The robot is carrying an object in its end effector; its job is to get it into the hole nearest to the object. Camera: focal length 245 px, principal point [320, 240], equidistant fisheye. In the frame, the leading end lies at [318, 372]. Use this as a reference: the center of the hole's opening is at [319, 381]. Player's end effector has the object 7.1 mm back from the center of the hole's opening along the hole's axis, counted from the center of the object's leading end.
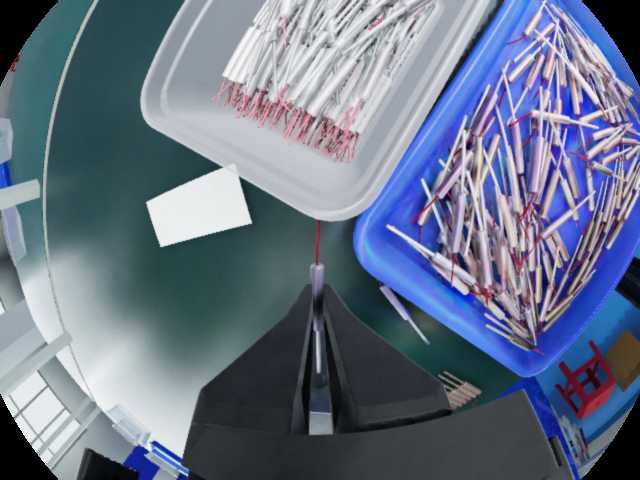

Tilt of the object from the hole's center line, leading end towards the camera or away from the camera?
away
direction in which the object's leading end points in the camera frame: [0.01, 0.94, 0.35]
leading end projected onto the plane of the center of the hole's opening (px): [318, 379]
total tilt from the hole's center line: 2°
